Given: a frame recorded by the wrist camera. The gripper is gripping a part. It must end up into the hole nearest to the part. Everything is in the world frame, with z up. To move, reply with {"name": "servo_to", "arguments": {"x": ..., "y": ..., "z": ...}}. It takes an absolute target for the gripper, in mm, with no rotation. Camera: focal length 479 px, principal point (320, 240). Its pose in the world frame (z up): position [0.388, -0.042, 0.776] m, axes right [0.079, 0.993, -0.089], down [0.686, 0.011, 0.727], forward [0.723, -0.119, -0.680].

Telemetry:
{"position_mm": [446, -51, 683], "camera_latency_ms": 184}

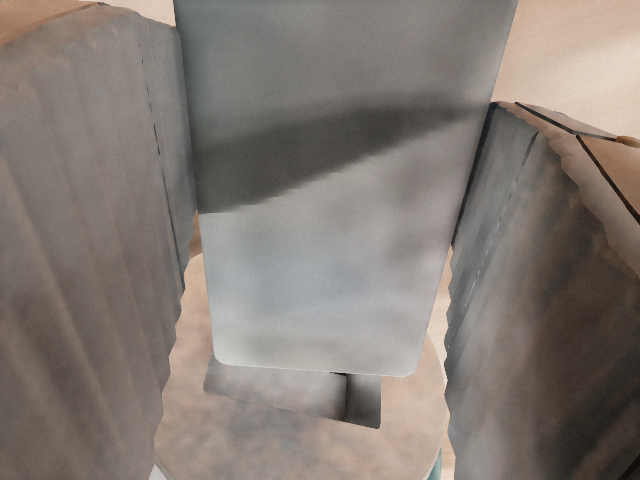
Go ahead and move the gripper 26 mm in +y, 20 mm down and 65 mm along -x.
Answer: {"name": "servo_to", "arguments": {"x": 381, "y": -25, "z": 663}}
